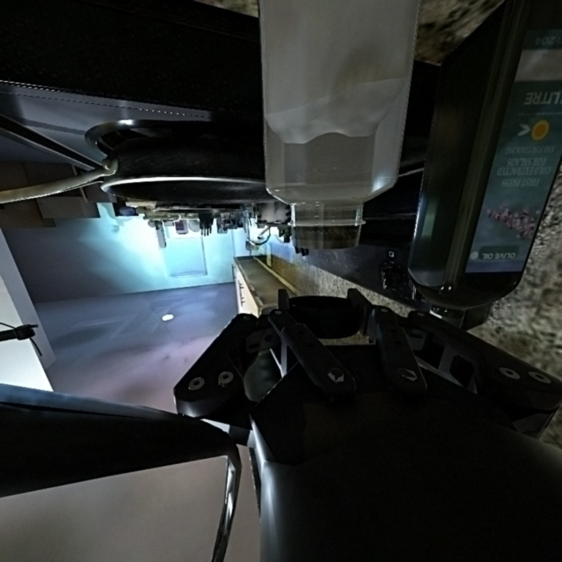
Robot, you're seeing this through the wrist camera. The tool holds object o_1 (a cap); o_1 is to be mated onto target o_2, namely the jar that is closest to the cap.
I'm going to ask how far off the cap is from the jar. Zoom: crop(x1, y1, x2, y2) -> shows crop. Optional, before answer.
crop(260, 220, 400, 360)
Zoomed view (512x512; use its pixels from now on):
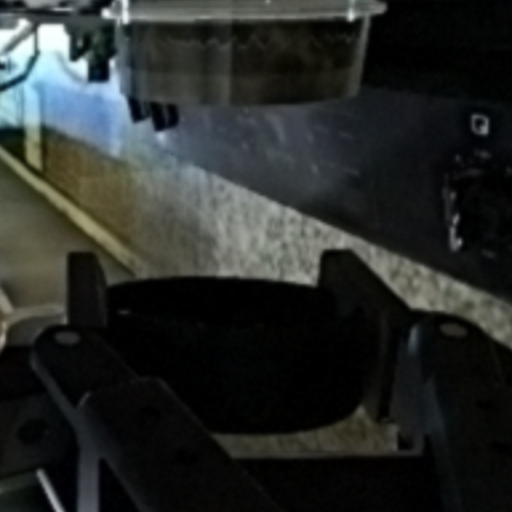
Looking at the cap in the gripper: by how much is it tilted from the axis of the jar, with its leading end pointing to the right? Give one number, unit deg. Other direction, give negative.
-1
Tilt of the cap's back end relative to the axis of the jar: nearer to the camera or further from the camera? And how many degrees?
nearer, 12 degrees
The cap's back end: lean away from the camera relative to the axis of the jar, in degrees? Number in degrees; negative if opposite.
-12
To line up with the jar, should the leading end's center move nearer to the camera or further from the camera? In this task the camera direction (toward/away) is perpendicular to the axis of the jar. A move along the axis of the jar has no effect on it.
further
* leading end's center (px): (223, 297)
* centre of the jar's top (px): (235, 90)
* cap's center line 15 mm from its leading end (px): (222, 368)
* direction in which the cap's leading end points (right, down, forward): [0.00, -1.00, -0.09]
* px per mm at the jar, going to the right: 4.9
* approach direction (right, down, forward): [-0.02, -0.96, -0.29]
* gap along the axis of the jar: 40.5 mm
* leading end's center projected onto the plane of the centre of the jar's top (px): (231, 100)
